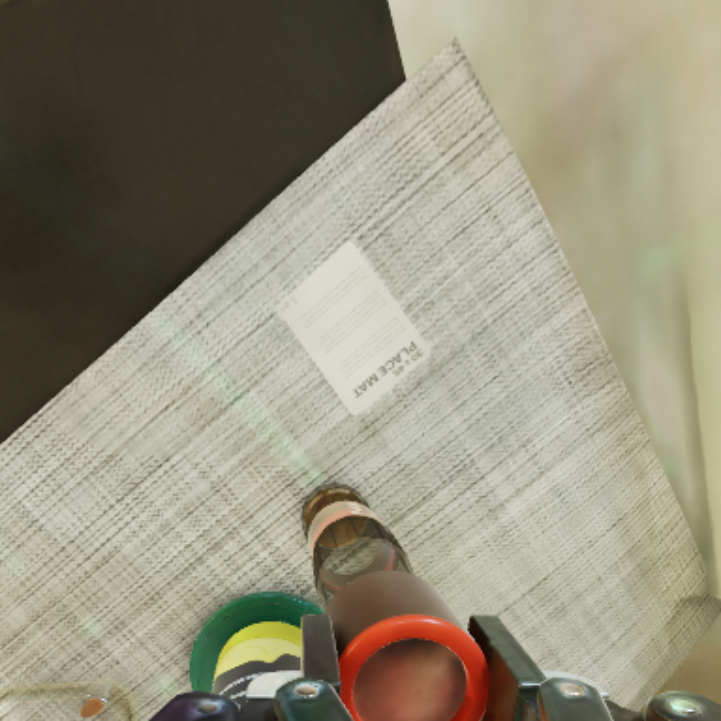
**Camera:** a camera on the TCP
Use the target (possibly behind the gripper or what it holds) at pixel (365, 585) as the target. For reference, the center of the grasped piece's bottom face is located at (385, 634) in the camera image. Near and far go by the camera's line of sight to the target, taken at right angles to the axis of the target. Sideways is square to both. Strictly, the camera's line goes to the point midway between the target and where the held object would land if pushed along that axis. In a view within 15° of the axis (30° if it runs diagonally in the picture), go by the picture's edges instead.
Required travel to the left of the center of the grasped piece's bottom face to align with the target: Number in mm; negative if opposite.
0.1

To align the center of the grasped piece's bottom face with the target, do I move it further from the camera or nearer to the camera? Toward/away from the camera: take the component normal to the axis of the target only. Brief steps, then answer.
Leading end at (385, 634), target at (365, 585)
Gap along the axis ≈ 33.0 mm
Pushed straight on, it lands at (370, 596)
Its miss has a component of 12.3 px further from the camera
Scale that way ≈ 2.82 px/mm
Offset = 12.3 / 2.82 = 4.4 mm
Answer: nearer

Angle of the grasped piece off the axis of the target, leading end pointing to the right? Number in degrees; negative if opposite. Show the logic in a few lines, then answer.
Leading end at (385, 634)
30 mm back along its center line: (402, 682)
If it were straight, that would be at (404, 682)
The difference has a component of 1.6 px to the left
At about 4.14 px/mm, that's 1.6 / 4.14 = 0.4 mm
Its rear end leans asin(0.4 / 30) = 1° that way, so its leading end points to the right
Answer: 1

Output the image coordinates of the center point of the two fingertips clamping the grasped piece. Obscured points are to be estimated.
(394, 647)

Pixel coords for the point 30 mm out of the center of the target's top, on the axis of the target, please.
(378, 618)

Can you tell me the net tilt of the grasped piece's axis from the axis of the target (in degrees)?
1

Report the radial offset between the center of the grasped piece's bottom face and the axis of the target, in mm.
4.3
